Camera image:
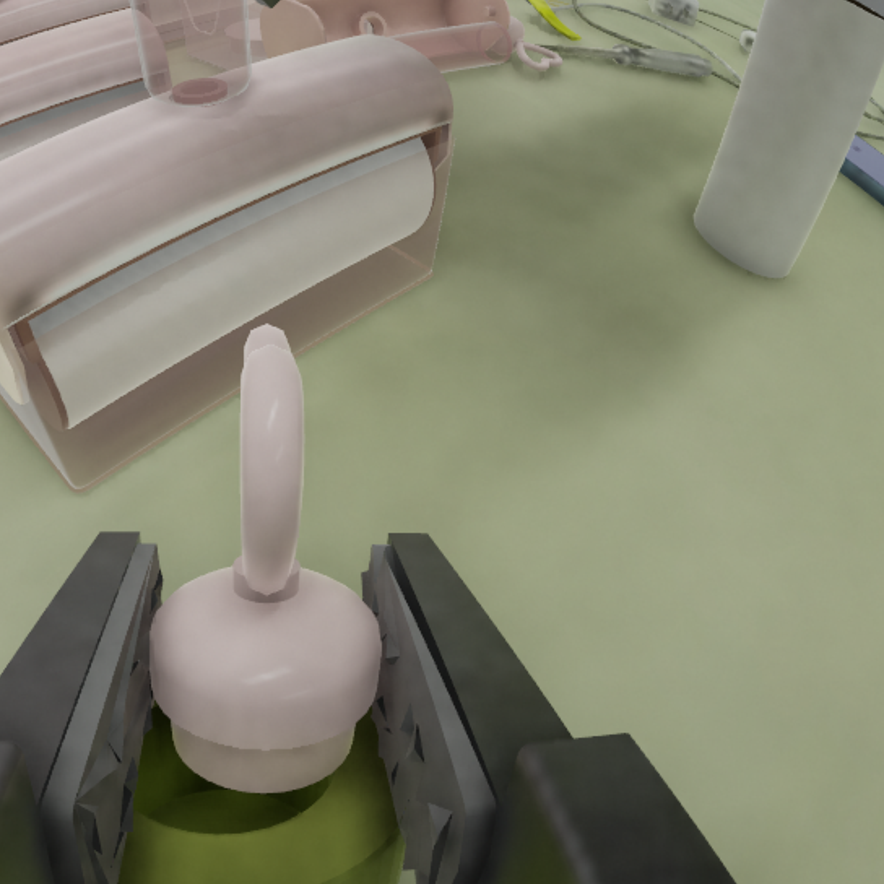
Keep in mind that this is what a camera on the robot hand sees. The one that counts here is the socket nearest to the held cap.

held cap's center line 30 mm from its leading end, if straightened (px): [265, 440]
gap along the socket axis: 1 mm
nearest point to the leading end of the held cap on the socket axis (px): [221, 745]
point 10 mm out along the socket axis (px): [220, 671]

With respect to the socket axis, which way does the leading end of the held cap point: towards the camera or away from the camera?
away

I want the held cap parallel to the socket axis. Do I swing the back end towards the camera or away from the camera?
away
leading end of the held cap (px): [262, 729]
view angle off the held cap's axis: 50°
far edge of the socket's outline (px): [224, 693]
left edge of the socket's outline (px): [109, 752]
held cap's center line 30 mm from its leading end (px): [268, 445]
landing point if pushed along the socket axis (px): [262, 739]

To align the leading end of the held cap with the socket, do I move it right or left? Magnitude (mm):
left, 4 mm

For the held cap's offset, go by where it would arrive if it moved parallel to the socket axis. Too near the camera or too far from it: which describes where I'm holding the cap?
Too far from it.

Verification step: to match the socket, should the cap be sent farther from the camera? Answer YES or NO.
NO
